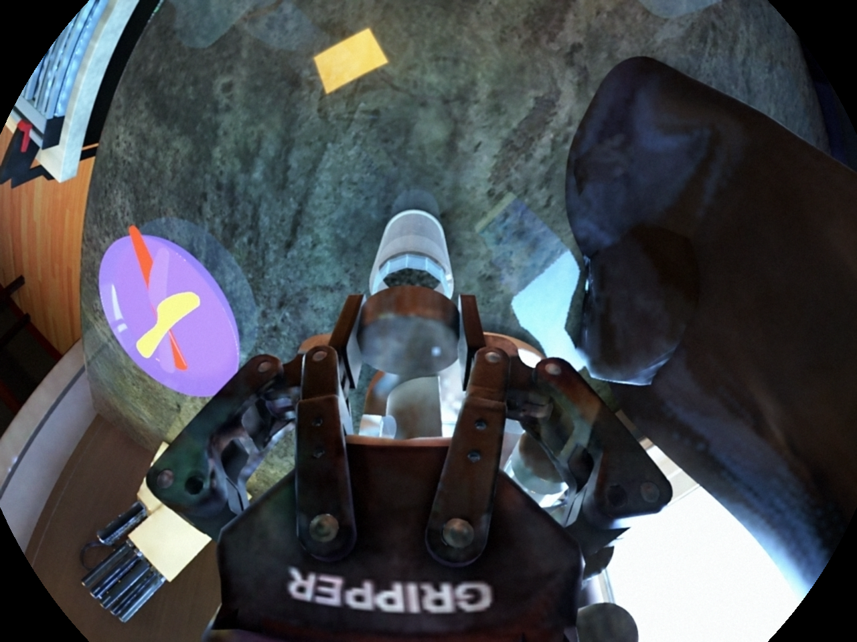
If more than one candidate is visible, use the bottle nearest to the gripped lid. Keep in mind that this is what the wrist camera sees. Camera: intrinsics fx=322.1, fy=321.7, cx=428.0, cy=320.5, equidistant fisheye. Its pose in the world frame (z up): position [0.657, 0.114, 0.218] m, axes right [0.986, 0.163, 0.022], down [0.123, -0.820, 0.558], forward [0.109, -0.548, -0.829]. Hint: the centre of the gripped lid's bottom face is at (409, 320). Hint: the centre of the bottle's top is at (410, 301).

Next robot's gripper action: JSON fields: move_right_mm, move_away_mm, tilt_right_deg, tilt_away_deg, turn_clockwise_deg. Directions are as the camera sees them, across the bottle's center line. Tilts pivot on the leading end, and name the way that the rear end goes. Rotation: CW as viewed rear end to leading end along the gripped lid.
{"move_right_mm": -0.1, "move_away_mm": -0.4, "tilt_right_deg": 0, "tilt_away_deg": -17, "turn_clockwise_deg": 0}

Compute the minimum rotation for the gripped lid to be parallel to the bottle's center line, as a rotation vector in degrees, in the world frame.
[-17, -1, 0]

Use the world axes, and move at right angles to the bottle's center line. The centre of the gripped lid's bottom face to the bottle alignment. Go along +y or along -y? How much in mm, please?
0.4 mm +y

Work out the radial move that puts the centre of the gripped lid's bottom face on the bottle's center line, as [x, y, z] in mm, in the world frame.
[-0.2, 0.4, 0.0]

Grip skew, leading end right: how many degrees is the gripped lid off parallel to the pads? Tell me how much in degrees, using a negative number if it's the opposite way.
0
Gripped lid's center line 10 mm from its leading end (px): (408, 339)
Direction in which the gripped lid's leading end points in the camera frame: [0.00, -0.78, 0.63]
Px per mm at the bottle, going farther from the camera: 1.9
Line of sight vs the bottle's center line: 30°
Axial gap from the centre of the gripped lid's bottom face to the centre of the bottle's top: 15.3 mm
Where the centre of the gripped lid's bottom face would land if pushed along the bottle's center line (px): (410, 301)
